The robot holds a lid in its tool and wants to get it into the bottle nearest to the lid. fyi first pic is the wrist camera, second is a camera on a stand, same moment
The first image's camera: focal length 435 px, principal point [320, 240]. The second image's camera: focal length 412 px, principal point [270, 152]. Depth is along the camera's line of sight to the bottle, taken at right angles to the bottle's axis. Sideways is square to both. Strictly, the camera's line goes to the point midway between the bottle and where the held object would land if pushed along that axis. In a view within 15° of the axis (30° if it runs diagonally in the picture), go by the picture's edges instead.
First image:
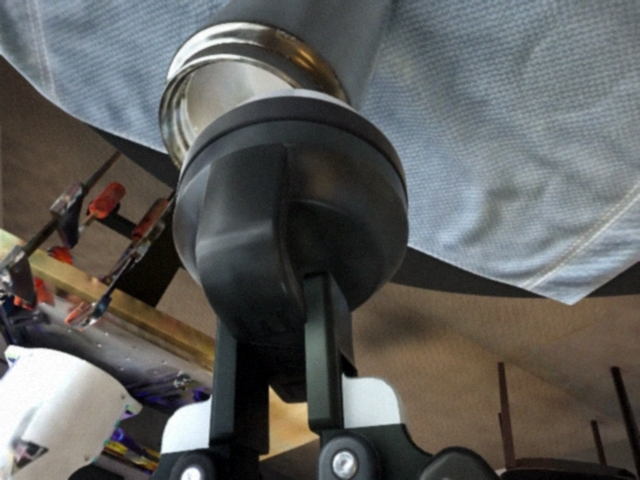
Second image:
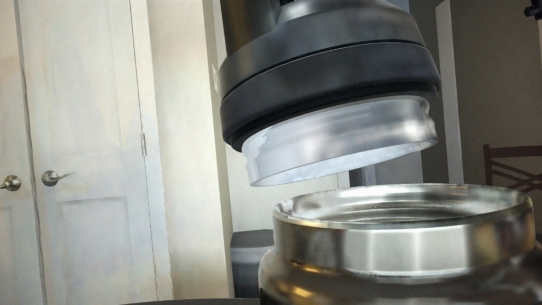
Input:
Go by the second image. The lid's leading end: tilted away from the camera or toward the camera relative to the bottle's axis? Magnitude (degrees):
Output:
Toward, 8.1 degrees

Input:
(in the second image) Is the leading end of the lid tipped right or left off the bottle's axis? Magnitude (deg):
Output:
Right, 9.5 degrees

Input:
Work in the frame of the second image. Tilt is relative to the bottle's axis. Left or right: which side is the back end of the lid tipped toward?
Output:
Left

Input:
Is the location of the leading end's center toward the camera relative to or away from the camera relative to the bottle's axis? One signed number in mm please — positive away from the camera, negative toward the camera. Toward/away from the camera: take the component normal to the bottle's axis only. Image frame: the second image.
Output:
19.2

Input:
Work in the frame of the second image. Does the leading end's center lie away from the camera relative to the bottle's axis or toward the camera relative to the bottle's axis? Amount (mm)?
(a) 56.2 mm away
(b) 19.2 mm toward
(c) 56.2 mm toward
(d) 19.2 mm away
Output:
d
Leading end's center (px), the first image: [296, 172]
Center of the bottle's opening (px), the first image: [244, 146]
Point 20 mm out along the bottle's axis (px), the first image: [226, 175]
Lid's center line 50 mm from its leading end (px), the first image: [290, 265]
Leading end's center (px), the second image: [341, 166]
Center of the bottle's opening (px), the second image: [390, 198]
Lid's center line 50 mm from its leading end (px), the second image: [309, 38]
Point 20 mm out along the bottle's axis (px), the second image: [385, 133]
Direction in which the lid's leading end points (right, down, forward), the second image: [0.21, 0.97, -0.15]
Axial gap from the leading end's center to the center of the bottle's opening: 9.6 mm
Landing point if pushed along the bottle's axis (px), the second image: [343, 192]
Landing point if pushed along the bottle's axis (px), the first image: [301, 158]
